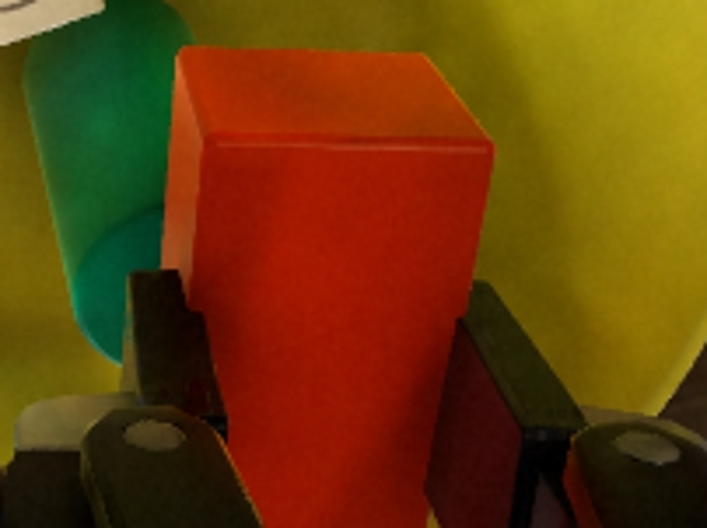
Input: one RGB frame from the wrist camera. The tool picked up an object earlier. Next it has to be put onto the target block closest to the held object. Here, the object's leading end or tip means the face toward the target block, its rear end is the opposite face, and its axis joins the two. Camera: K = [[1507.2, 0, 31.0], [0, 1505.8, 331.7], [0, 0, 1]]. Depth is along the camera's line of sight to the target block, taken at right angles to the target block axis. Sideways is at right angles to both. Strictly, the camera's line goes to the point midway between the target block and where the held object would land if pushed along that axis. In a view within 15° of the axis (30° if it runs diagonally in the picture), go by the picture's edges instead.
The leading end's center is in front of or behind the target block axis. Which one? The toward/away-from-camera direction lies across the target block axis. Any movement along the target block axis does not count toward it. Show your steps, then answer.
Leading end at [275, 282], target block at [182, 292]
Gap along the axis ≈ 8.2 mm
Pushed straight on, it lands at [259, 244]
Its miss has a component of 18.7 px toward the viewer
Scale that way ≈ 6.14 px/mm
Offset = 18.7 / 6.14 = 3.0 mm
So: In front
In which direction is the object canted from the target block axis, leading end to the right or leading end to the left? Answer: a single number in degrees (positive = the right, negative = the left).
2
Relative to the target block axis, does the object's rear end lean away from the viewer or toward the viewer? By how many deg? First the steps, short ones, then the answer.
If it were straight, the object would be seen about 39° from end-on
It's seen about 27° from end-on
Its rear end leans 39 - 27 = 12° toward the viewer, so its leading end points away from the viewer
So: 12° toward
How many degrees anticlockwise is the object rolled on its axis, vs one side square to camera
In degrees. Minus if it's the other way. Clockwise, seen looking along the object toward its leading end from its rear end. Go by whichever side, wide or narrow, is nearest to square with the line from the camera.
-22
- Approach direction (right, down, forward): [-0.11, -0.61, 0.79]
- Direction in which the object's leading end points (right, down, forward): [0.00, -0.47, 0.89]
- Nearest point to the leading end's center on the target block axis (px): [194, 331]
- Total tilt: 12°
